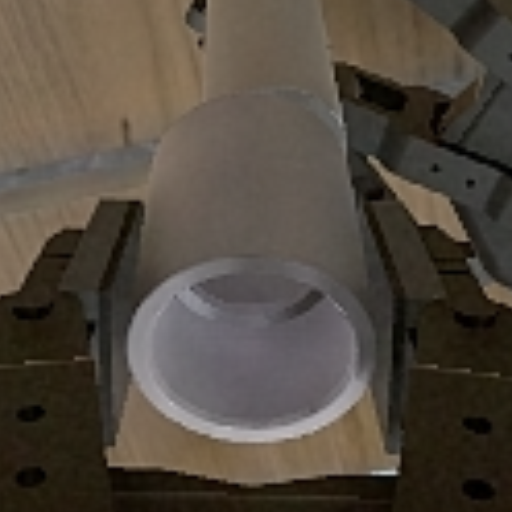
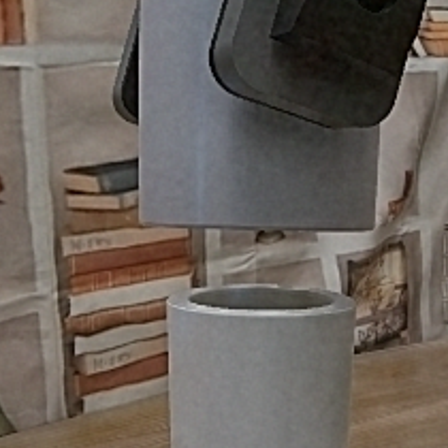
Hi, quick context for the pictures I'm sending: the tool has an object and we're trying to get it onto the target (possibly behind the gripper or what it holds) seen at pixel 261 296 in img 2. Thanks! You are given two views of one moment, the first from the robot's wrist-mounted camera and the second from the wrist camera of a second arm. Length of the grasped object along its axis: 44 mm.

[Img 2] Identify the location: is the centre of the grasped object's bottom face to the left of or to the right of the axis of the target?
Left
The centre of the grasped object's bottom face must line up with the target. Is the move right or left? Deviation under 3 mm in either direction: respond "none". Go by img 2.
none
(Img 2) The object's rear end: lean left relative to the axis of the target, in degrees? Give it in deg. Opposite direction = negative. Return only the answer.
-1
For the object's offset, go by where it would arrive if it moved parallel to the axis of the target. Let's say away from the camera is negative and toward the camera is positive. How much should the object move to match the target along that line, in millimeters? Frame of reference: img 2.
+4.7 mm
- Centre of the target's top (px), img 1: [273, 152]
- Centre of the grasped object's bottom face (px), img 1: [249, 177]
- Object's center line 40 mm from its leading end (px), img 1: [251, 336]
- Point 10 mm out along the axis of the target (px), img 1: [275, 183]
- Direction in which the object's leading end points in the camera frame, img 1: [0.05, -0.49, 0.87]
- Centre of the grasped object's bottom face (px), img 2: [257, 224]
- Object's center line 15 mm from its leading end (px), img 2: [259, 124]
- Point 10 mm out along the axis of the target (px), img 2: [261, 227]
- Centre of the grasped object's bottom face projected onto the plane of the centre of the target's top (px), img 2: [256, 291]
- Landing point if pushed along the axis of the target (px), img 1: [248, 145]
